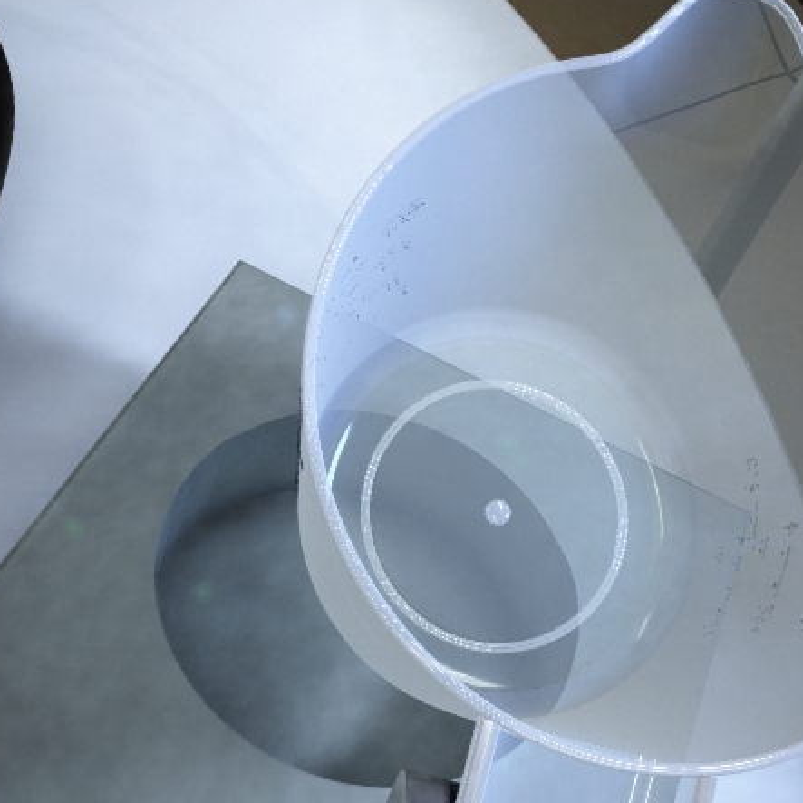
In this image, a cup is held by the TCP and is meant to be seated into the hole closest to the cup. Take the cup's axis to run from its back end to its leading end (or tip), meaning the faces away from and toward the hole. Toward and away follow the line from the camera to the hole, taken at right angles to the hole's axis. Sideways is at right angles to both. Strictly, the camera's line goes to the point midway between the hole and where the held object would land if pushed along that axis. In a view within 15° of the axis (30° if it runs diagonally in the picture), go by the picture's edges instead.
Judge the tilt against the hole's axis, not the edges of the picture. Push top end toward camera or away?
away

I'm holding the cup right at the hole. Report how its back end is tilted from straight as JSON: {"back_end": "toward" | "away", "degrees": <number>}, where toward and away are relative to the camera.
{"back_end": "toward", "degrees": 24.9}

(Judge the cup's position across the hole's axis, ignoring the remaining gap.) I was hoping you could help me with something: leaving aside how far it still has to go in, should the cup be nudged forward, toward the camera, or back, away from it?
forward

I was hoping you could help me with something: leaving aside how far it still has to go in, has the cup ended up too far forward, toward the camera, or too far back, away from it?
back

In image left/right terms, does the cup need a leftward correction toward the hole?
Yes
